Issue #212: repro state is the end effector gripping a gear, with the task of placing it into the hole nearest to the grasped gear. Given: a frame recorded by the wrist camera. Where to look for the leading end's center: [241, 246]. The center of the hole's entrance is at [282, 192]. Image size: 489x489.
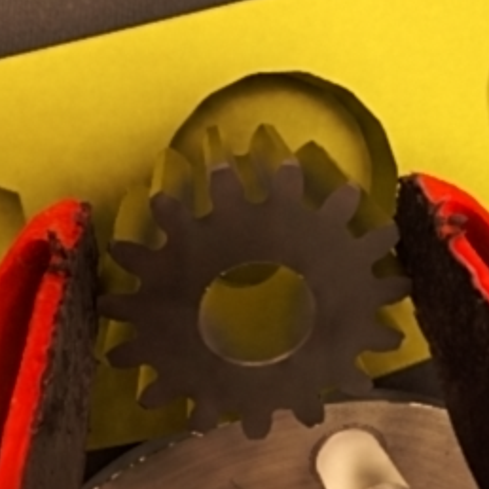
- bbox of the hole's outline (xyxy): [158, 70, 397, 308]
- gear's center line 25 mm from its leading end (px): [257, 313]
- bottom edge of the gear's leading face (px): [238, 356]
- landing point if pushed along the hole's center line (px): [237, 239]

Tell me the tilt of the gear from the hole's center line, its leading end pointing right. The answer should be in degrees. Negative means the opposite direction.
2

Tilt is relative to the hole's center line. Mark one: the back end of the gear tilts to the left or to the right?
left

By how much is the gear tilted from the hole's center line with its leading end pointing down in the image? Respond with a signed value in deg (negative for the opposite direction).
-8

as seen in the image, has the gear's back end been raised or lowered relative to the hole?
it's been lowered.

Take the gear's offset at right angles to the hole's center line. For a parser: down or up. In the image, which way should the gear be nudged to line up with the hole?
up

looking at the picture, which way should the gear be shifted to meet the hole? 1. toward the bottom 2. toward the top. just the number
2

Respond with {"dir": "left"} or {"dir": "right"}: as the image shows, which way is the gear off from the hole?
{"dir": "left"}

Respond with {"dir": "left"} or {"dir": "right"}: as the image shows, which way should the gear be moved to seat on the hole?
{"dir": "right"}

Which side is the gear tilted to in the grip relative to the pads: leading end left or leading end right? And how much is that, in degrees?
0°
